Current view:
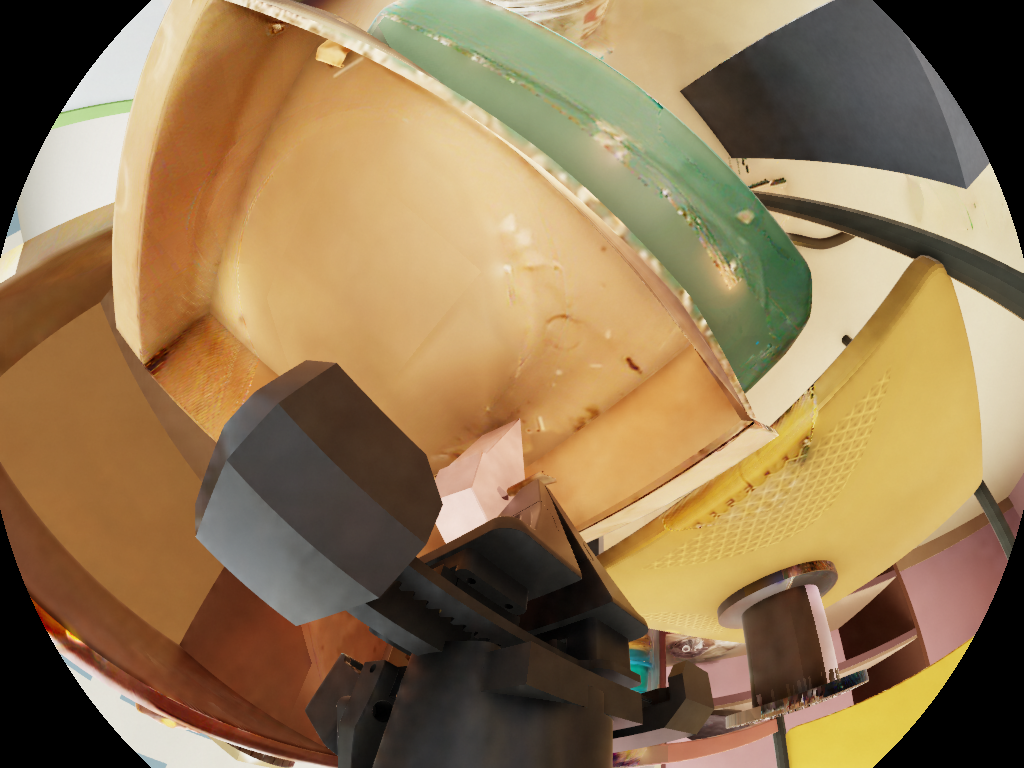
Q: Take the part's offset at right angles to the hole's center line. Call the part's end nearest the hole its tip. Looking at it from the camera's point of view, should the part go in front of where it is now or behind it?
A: front

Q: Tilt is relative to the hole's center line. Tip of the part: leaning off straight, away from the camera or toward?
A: Toward

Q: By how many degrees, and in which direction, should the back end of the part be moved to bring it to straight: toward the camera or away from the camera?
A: 12°, toward the camera

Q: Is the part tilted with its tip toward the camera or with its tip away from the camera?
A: It's tilted 12° with its tip toward the camera.
